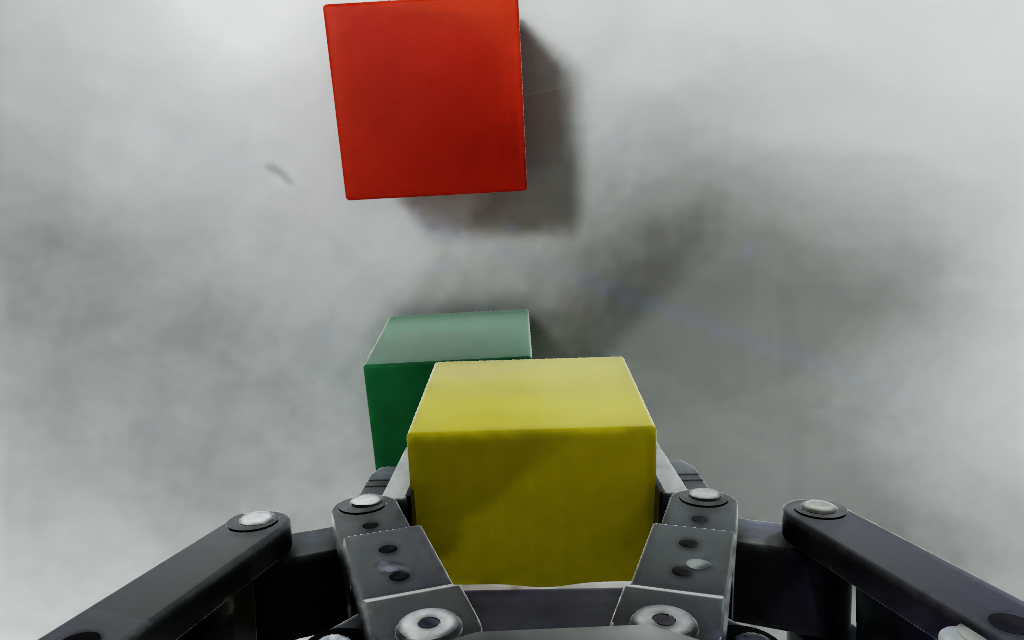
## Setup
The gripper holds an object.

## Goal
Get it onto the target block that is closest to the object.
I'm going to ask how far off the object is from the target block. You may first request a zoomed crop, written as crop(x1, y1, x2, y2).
crop(210, 60, 790, 640)
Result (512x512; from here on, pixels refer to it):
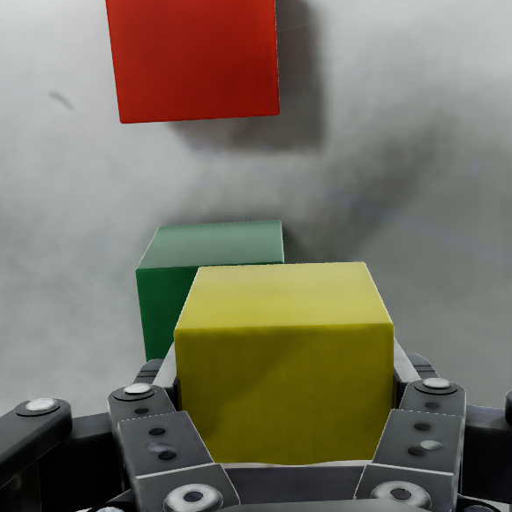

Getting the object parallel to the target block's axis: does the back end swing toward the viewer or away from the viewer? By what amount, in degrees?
away, 4°

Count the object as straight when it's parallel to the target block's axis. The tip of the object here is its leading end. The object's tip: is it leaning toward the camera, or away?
away

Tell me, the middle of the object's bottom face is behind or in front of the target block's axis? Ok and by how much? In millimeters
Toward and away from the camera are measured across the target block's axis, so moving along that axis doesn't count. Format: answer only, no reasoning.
in front, 9.7 mm

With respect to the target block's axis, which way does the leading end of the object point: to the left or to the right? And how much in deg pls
right, 1°

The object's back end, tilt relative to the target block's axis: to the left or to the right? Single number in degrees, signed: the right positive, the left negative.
-1
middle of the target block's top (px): [215, 334]
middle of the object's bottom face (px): [284, 341]
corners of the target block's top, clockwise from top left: [133, 269], [284, 261], [291, 394], [150, 401]
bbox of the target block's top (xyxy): [133, 261, 291, 401]
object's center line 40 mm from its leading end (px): [285, 407]
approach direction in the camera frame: [0.00, -0.30, 0.95]
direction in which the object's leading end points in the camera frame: [0.01, -0.24, 0.97]
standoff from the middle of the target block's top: 21.1 mm
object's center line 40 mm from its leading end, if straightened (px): [288, 416]
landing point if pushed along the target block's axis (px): [282, 311]
